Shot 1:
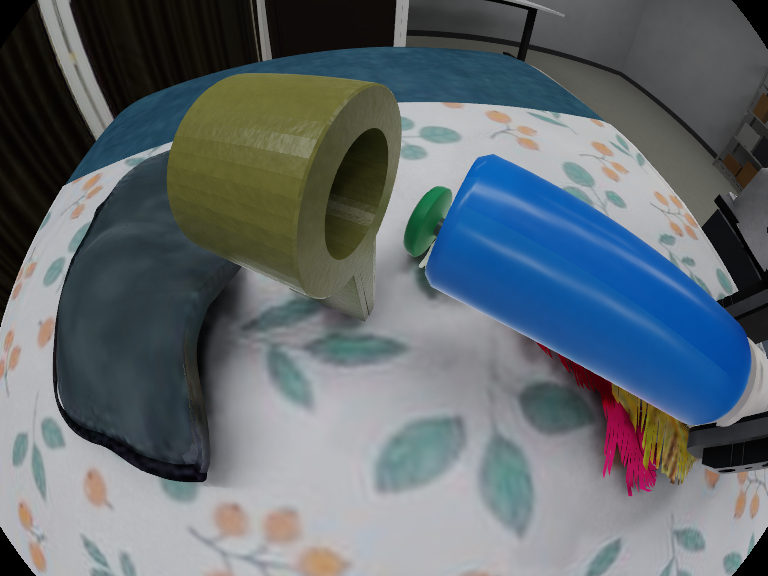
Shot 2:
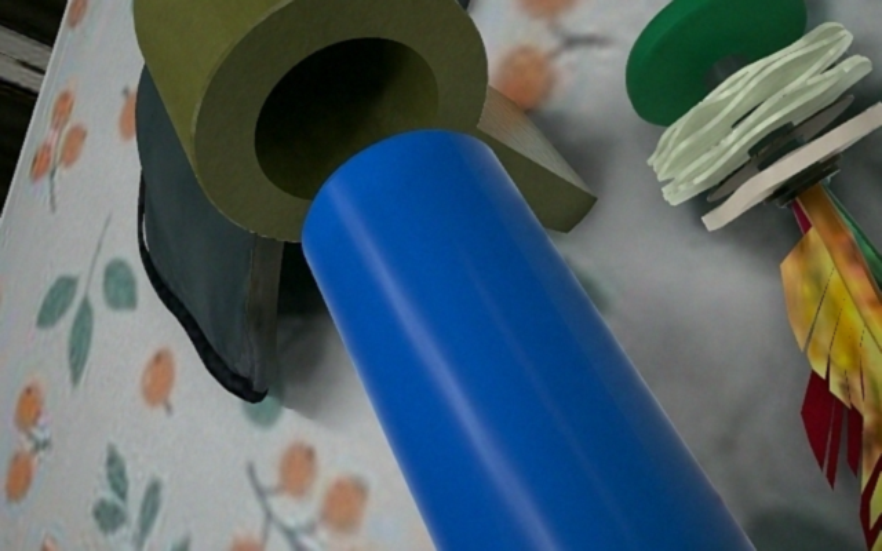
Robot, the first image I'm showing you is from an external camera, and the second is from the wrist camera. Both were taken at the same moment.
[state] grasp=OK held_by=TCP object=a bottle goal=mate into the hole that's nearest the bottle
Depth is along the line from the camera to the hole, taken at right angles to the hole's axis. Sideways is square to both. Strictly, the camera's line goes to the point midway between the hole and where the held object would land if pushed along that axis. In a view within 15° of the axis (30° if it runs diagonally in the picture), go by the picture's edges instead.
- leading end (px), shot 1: (453, 216)
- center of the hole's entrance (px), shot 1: (360, 195)
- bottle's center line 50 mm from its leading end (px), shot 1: (622, 310)
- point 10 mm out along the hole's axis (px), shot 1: (396, 206)
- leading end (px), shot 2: (397, 201)
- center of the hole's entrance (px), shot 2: (349, 124)
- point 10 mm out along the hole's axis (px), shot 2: (371, 157)
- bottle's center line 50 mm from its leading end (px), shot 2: (540, 462)
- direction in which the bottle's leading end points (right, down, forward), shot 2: [-0.41, -0.75, 0.52]
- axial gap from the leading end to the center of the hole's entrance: 24.2 mm
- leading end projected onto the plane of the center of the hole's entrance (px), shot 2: (343, 117)
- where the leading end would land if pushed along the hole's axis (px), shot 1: (362, 186)
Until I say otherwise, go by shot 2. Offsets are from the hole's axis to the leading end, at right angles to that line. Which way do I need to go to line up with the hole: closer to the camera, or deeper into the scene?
Deeper into the scene.
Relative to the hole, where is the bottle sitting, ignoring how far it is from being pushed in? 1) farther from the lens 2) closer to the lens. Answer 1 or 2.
2
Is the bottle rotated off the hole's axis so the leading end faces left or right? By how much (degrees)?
right, 3.3°
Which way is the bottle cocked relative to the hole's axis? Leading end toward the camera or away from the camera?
toward
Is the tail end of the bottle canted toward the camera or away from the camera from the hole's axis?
away
